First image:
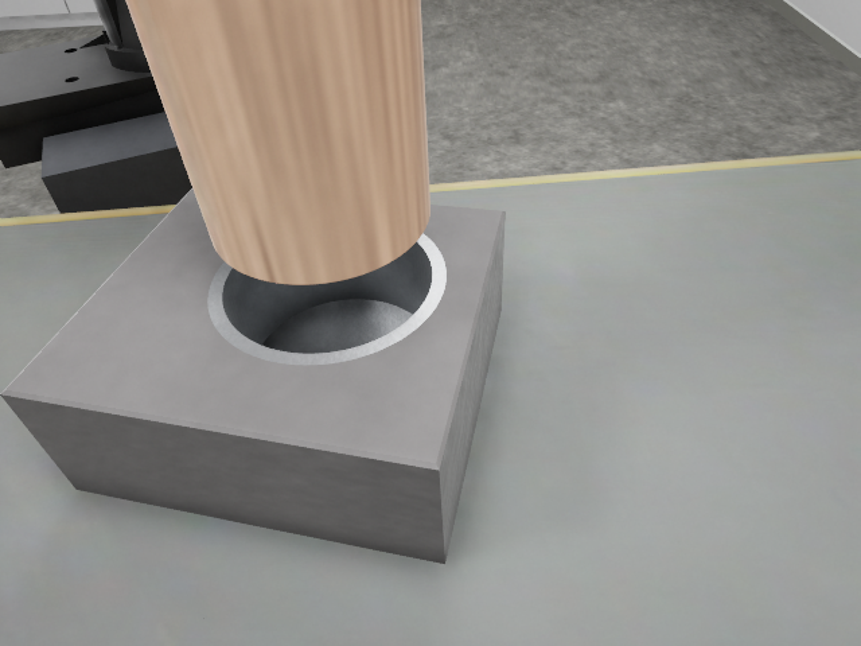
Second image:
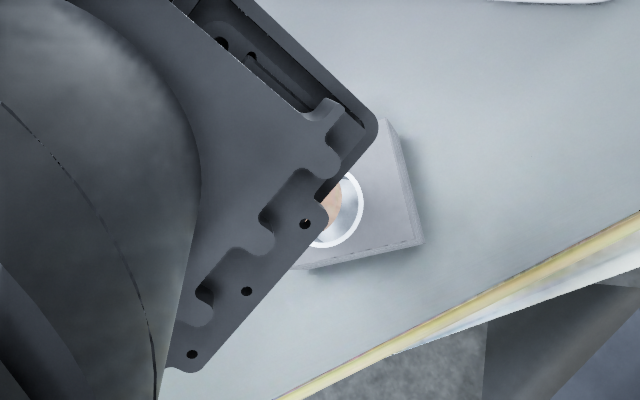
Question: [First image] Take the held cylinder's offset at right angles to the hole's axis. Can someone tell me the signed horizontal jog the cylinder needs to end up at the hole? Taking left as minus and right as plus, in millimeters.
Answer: -1.4 mm
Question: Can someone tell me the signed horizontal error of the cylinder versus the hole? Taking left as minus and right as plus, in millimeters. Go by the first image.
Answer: +1.4 mm
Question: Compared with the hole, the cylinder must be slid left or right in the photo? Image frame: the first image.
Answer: Left
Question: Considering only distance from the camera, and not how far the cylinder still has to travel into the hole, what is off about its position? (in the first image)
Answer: It is too close to the camera
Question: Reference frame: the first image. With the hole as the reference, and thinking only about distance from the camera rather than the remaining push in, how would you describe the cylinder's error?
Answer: Closer to the camera than the target
